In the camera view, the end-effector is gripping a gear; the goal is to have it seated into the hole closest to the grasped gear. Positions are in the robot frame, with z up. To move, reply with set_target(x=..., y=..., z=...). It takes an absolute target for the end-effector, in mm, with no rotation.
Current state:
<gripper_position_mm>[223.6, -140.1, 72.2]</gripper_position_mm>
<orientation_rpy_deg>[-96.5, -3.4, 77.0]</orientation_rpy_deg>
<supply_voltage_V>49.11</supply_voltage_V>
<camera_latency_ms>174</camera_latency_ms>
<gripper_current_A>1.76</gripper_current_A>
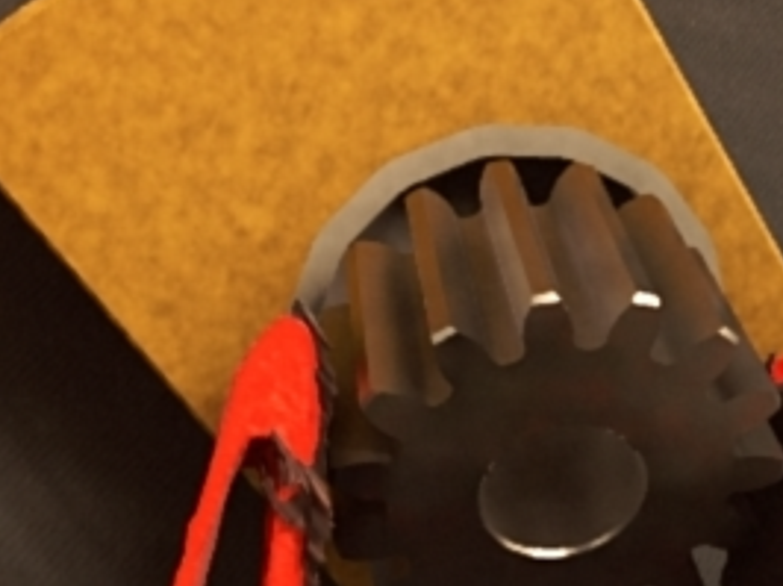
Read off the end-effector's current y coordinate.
-140.1
